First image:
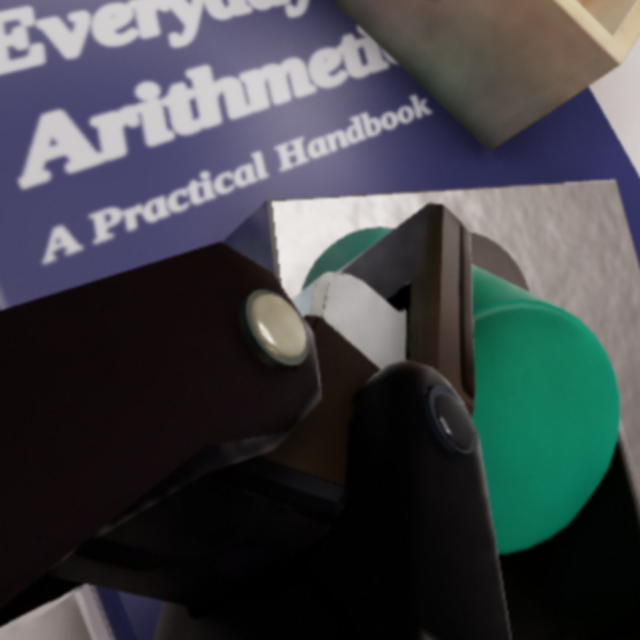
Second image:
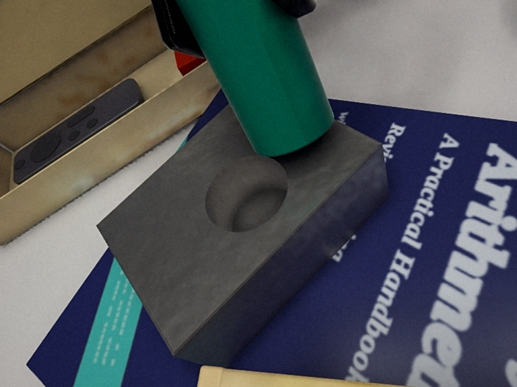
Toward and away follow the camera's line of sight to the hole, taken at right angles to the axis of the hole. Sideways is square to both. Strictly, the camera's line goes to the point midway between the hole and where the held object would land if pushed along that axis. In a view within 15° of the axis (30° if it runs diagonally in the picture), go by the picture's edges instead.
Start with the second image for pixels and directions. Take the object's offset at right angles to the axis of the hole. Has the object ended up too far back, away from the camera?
Yes

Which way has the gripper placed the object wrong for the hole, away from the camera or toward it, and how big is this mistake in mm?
Away from the camera, 6.0 mm.

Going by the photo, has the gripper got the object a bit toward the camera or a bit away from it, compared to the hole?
A bit away from the camera, 6.0 mm.

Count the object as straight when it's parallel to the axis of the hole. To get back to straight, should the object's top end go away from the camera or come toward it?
Toward

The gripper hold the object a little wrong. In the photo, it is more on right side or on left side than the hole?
Right side

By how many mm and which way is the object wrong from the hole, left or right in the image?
25.0 mm right
